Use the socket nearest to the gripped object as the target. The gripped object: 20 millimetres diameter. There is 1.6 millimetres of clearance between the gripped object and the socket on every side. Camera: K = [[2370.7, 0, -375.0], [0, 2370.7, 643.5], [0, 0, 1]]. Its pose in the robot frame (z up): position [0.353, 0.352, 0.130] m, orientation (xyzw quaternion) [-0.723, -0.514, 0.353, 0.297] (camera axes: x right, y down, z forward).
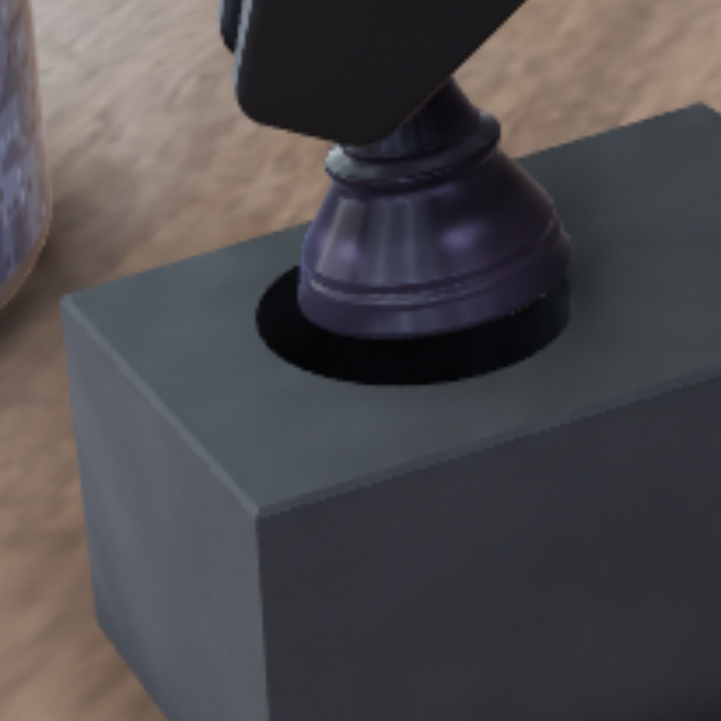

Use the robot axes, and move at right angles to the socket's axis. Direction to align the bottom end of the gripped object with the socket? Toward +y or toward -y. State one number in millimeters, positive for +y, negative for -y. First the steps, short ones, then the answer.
Move to the right ≈ -1.5 mm, along [0.46, 0.89, 0.00]
Move further from the camera ≈ -1.9 mm, along [-0.89, 0.46, 0.00]
y: -1.5 × 0.89 + -1.9 × 0.46 = -2.2 mm
Answer: -2.2
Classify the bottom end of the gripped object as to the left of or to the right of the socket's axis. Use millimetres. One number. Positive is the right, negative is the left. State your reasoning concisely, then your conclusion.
Lower end at [432, 277], socket at [412, 306]
Gap along the axis ≈ 1.3 mm
Pushed straight in, it lands at [433, 292]
Its miss has a component of 21.1 px to the right
Scale that way ≈ 13.77 px/mm
Offset = 21.1 / 13.77 = 1.5 mm
Answer: +1.5
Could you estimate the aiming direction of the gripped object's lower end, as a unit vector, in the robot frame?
[0.11, 0.08, -0.99]
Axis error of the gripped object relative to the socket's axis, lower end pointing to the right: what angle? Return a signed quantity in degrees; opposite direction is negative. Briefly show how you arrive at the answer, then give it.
Lower end at [432, 277]
10 mm back along its center line: [413, 157]
If it were straight, that would be at [431, 158]
The difference has a component of 17.9 px to the left
At about 14.22 px/mm, that's 17.9 / 14.22 = 1.3 mm
Its back end leans asin(1.3 / 10) = 7° that way, so its lower end points to the right
Answer: +7
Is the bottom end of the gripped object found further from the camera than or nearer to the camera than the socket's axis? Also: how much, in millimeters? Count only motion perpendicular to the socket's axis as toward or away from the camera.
Further, 1.9 mm
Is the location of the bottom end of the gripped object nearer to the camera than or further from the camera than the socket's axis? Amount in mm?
Further, 1.9 mm
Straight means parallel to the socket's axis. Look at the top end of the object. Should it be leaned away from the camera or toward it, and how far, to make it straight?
Toward the camera, 3 degrees
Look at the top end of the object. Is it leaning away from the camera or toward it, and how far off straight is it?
Away from the camera, 3 degrees
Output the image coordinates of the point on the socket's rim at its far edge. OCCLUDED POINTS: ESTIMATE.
[411, 233]
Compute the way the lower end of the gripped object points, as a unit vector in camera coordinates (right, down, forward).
[0.31, 0.82, 0.48]
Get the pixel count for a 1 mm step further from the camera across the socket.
6.6
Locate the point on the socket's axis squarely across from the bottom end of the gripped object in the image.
[411, 290]
